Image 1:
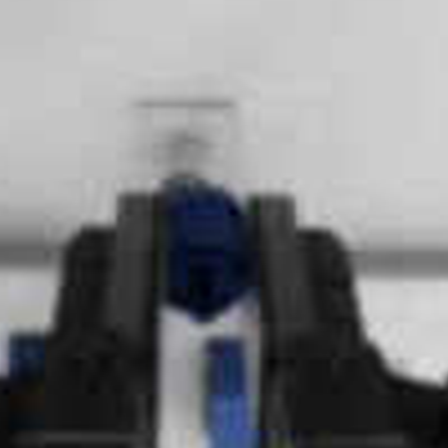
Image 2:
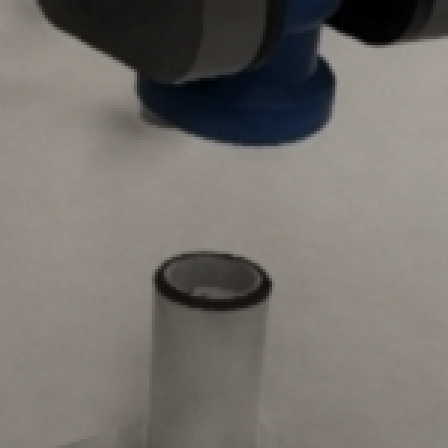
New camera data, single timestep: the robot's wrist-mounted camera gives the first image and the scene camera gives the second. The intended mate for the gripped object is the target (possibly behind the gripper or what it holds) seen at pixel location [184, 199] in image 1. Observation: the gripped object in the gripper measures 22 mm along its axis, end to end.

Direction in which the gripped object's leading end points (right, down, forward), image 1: [0.00, -0.64, 0.77]
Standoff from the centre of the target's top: 11 mm
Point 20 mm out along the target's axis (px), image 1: x=181, y=267
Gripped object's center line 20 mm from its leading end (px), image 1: x=202, y=306
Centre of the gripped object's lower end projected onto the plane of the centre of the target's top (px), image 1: x=202, y=184
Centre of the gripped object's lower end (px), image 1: x=201, y=221
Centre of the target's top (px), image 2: x=212, y=275
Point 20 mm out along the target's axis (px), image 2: x=231, y=3
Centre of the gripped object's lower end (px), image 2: x=232, y=104

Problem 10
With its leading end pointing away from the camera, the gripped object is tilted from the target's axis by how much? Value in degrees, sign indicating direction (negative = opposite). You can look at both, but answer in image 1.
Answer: -6

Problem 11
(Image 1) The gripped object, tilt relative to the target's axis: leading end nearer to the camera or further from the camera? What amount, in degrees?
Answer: Nearer, 6°
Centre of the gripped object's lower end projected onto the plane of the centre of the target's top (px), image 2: x=222, y=253

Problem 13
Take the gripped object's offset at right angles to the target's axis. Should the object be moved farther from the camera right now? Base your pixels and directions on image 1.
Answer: Yes

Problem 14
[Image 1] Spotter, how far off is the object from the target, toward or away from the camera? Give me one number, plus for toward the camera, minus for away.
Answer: +3 mm

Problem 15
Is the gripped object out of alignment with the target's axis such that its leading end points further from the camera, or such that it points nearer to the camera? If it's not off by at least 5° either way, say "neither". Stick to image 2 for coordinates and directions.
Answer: neither

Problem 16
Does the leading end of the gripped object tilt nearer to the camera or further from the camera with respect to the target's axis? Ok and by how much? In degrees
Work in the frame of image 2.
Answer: Further, 4°
